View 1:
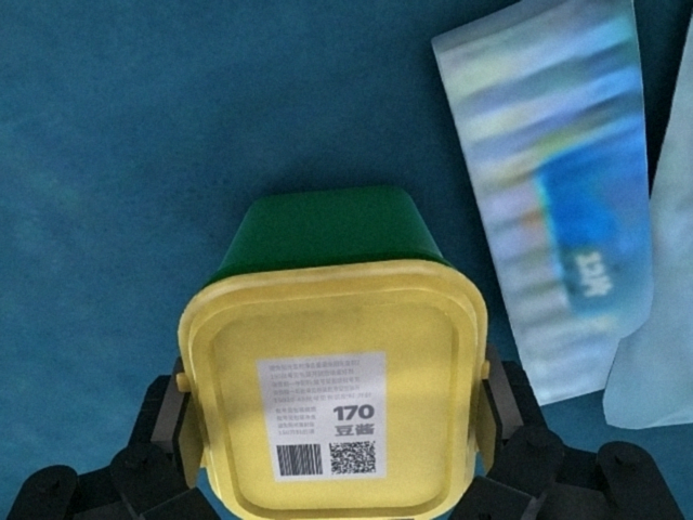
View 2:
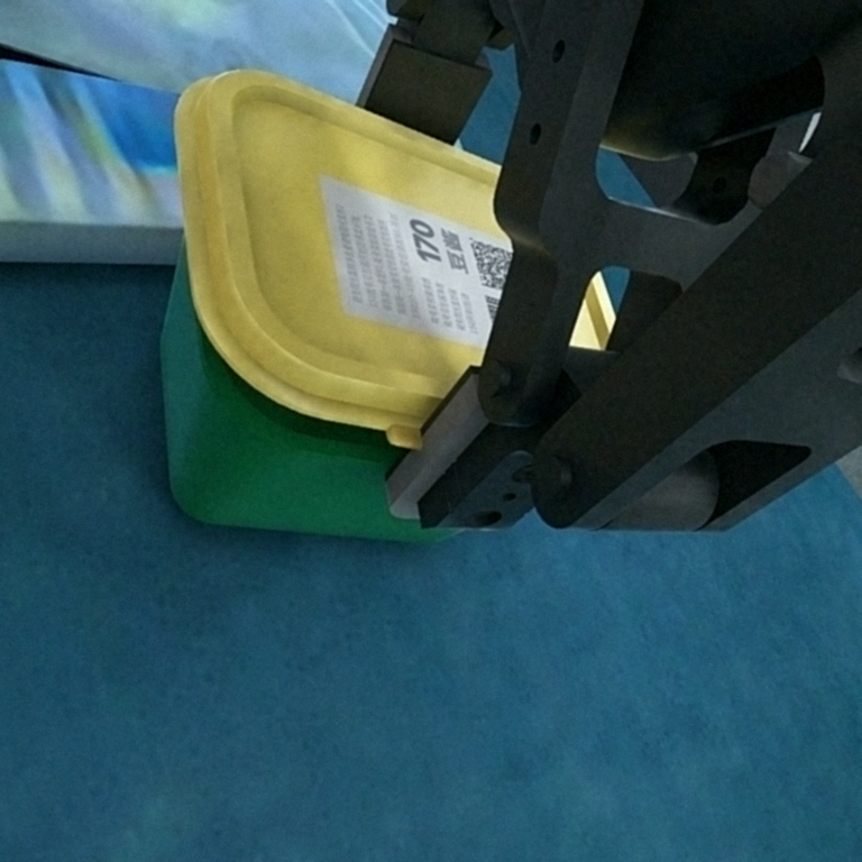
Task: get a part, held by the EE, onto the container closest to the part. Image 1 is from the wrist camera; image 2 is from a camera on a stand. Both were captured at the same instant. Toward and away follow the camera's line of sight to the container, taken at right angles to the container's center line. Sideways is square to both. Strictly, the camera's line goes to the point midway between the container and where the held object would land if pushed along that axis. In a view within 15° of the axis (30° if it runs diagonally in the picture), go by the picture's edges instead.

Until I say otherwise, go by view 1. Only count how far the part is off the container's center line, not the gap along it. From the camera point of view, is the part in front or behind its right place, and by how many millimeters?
In front, 4.5 mm
